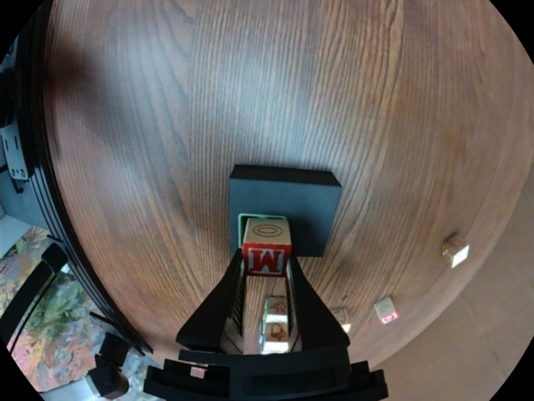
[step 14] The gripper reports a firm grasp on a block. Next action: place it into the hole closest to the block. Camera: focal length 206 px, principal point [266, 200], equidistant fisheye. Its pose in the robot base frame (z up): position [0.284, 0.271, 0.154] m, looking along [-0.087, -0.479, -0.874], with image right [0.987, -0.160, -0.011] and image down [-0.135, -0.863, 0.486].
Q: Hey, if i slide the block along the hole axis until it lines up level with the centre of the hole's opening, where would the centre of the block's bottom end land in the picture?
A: [267, 234]
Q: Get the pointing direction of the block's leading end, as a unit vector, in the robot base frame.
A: [0.01, -0.05, -1.00]
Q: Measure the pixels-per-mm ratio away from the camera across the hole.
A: 1.0
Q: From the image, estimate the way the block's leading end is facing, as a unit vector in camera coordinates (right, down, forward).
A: [0.03, -0.44, 0.90]
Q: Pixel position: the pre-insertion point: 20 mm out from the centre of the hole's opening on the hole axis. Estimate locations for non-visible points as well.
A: [260, 251]
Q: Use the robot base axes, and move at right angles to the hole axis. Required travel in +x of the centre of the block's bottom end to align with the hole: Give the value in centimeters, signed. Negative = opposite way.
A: -0.45
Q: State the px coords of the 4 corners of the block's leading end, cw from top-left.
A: [247, 217], [288, 219], [285, 250], [247, 248]
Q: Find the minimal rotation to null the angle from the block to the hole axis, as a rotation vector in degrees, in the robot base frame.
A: [3, 0, 0]
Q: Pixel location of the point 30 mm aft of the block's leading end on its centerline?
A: [266, 261]
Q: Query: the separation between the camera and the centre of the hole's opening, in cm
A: 16.0 cm
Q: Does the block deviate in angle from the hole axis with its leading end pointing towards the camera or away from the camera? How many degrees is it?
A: Away, 3°
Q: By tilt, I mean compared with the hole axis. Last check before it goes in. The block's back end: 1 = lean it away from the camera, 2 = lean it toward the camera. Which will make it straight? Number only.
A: 1
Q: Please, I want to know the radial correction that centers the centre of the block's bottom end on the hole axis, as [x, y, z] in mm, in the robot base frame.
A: [-4.5, 0.7, 0.0]
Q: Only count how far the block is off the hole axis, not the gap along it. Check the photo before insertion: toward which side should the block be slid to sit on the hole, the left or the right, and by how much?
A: The left, 4.6 mm
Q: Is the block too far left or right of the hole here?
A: right
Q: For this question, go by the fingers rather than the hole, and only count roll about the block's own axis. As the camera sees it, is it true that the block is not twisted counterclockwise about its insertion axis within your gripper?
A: Yes
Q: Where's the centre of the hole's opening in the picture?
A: [261, 233]
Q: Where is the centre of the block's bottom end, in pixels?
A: [267, 235]
